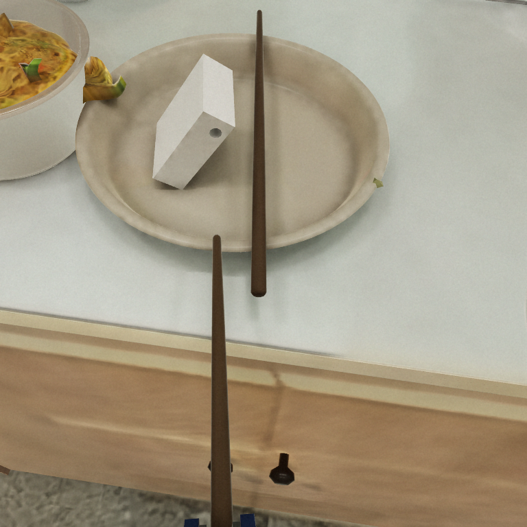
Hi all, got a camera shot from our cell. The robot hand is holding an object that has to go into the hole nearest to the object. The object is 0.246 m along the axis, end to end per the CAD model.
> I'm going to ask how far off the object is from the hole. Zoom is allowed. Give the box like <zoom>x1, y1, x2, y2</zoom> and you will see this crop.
<zoom>80, 50, 320, 290</zoom>
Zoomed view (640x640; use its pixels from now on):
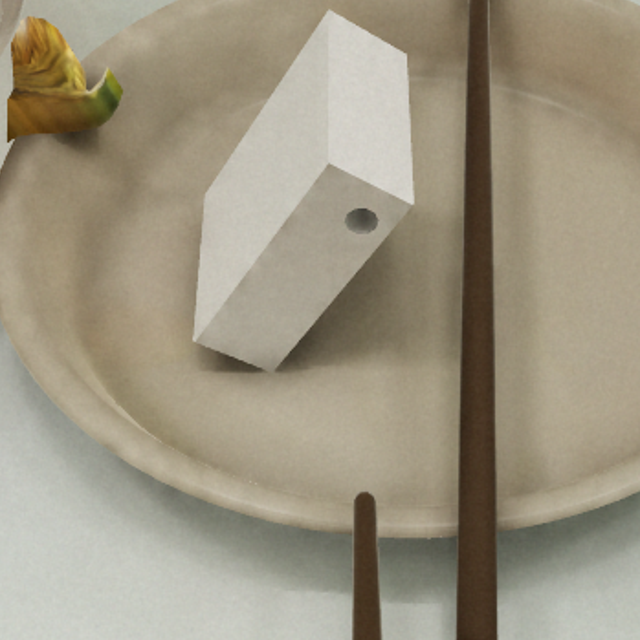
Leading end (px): (364, 495)
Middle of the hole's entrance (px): (361, 221)
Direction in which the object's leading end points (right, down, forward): [-0.08, -0.71, 0.70]
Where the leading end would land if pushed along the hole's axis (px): (360, 238)
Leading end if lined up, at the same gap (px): (365, 480)
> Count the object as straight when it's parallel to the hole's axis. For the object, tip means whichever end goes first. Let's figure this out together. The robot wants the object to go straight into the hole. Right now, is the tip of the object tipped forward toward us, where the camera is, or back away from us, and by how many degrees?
Back away from us, 11.8 degrees.
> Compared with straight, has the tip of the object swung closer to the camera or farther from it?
farther
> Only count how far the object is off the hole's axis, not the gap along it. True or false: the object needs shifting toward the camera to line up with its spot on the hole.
True
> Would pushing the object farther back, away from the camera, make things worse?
Yes
